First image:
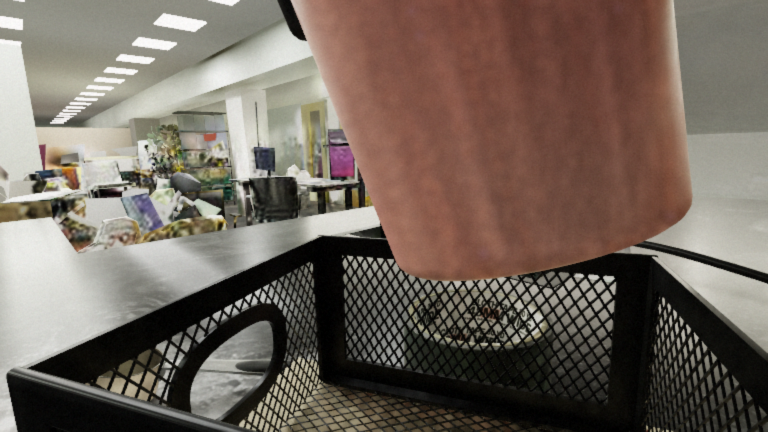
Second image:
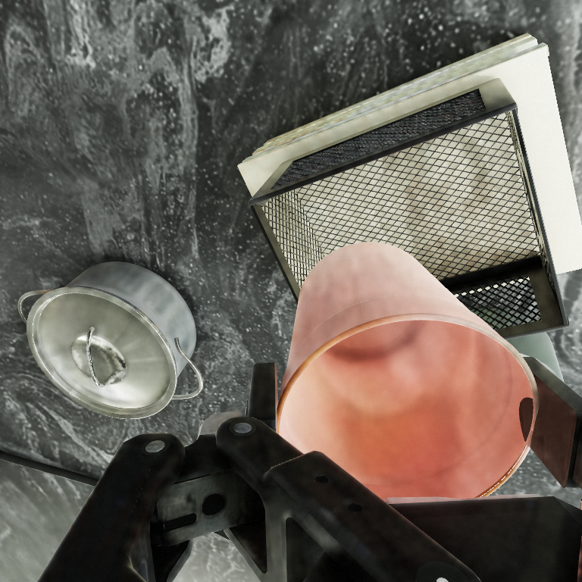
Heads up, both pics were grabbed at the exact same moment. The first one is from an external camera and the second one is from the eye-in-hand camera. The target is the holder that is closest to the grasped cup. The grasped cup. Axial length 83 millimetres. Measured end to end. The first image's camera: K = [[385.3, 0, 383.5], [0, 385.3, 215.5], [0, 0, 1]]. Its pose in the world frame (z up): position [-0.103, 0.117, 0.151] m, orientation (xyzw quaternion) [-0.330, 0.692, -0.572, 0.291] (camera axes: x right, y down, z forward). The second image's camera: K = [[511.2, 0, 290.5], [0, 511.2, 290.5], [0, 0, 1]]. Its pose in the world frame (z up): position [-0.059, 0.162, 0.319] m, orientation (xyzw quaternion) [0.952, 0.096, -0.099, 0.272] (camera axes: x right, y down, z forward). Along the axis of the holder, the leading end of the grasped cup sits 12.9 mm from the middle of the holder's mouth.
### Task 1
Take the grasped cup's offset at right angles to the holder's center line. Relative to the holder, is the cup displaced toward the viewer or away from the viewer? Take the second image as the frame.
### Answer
Away from the viewer
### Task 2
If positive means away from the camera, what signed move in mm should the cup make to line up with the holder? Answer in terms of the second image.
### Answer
-15 mm
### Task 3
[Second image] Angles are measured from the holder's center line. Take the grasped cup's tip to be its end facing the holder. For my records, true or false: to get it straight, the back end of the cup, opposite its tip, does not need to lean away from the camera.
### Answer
False
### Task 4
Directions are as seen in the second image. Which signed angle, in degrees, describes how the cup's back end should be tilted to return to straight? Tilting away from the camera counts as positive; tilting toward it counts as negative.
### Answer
+7°
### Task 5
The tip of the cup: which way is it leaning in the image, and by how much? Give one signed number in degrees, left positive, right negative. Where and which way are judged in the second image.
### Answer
15°
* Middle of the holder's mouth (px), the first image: (430, 296)
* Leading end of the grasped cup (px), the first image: (527, 238)
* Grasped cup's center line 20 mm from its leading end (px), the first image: (503, 147)
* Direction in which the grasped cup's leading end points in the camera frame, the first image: [0.28, 0.96, 0.06]
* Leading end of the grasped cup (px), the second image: (364, 302)
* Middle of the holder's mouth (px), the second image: (405, 263)
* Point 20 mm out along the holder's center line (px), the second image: (403, 286)
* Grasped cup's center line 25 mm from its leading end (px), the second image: (373, 331)
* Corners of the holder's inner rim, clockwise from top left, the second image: (251, 204), (512, 109), (565, 325), (332, 371)
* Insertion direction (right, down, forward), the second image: [0.24, -0.50, 0.83]
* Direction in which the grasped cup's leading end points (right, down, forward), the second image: [-0.02, -0.42, 0.91]
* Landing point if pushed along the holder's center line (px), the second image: (367, 287)
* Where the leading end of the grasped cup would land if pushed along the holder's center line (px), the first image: (525, 295)
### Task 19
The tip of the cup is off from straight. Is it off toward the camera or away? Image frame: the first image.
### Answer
toward
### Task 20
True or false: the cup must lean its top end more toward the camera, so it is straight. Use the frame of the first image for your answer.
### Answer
True
